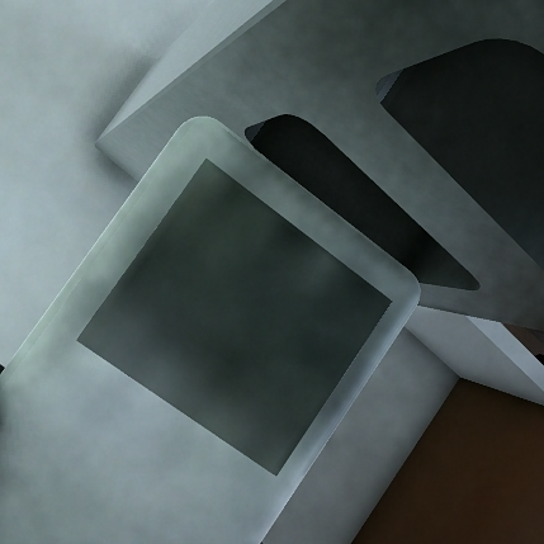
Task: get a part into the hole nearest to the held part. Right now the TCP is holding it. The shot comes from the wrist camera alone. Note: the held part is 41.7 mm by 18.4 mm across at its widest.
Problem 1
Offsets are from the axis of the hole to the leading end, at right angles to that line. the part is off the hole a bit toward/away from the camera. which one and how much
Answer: toward, 6.0 mm
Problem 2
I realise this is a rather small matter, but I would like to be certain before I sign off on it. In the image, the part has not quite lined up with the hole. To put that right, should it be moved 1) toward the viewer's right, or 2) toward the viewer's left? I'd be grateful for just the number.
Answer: 1
